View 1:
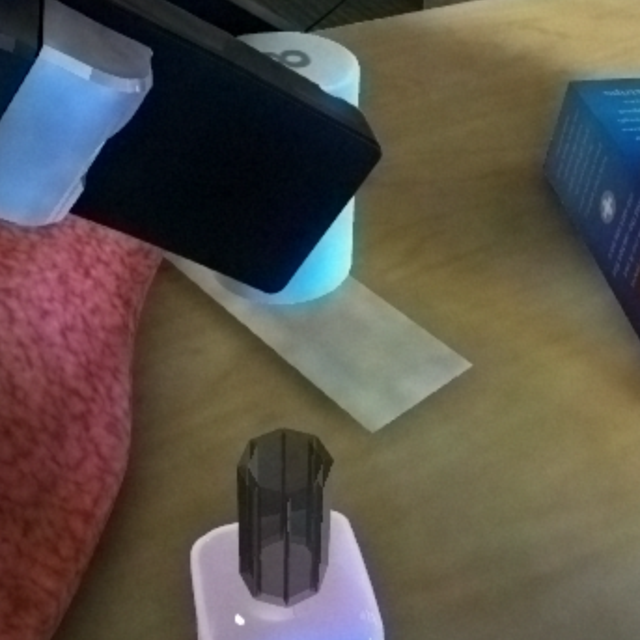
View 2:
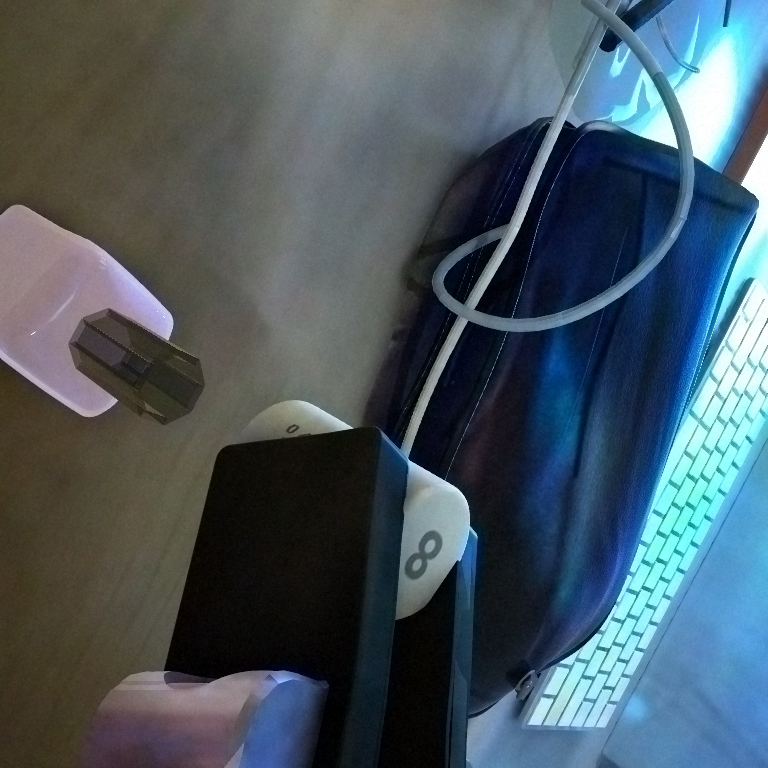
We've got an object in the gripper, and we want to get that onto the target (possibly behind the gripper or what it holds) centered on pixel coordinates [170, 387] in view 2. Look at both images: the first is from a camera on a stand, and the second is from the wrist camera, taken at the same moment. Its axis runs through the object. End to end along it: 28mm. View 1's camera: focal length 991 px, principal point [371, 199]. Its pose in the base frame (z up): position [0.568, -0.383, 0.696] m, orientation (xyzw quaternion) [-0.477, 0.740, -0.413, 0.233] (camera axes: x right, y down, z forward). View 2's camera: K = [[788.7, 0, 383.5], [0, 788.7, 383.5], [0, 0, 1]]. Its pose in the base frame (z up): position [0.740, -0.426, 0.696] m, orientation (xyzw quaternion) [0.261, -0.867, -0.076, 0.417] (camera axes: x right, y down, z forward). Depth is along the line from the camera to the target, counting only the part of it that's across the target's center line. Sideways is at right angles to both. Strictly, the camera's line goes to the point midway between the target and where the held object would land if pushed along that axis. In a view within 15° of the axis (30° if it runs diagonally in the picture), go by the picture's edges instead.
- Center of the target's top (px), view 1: [285, 463]
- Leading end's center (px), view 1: [280, 260]
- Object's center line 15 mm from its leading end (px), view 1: [281, 157]
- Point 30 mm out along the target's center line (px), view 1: [285, 297]
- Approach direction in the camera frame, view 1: [-0.05, 0.83, 0.55]
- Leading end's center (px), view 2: [279, 460]
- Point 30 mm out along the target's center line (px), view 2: [277, 461]
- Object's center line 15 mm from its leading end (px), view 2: [351, 508]
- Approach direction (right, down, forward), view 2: [-0.68, -0.35, 0.64]
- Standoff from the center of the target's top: 33.3 mm
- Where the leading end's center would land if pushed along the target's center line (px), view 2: [157, 377]
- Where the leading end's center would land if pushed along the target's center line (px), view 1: [280, 445]
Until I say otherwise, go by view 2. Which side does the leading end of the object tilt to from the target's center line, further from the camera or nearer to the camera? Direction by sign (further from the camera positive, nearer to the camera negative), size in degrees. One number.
1
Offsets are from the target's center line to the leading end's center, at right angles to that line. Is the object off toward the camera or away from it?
toward
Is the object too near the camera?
Yes
